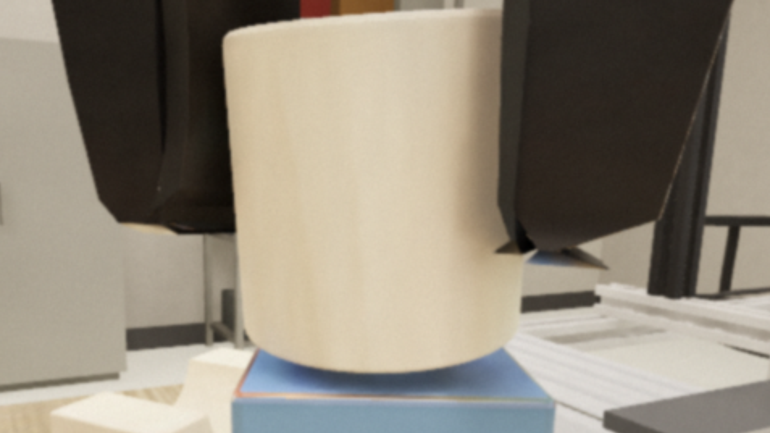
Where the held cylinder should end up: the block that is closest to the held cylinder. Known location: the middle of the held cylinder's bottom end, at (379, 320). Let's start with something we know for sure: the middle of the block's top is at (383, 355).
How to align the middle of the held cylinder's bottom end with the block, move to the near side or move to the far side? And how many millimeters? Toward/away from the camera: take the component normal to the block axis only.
0.2 mm to the far side
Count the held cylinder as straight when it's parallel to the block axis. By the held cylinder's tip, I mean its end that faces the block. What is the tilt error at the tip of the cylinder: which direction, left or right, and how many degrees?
Right, 3°
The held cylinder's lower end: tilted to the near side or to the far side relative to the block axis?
far side
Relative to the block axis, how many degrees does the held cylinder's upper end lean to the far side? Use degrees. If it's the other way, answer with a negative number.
-8
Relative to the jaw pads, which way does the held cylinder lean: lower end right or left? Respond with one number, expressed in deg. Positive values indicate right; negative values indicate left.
0
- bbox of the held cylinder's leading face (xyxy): [244, 281, 518, 375]
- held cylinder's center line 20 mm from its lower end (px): (376, 131)
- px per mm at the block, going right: 9.1
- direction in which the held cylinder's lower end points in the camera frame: [0.04, 0.95, 0.32]
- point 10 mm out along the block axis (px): (386, 265)
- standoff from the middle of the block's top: 4.0 mm
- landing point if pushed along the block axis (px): (378, 355)
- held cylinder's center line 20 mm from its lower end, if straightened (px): (386, 130)
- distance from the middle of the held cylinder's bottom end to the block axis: 0.6 mm
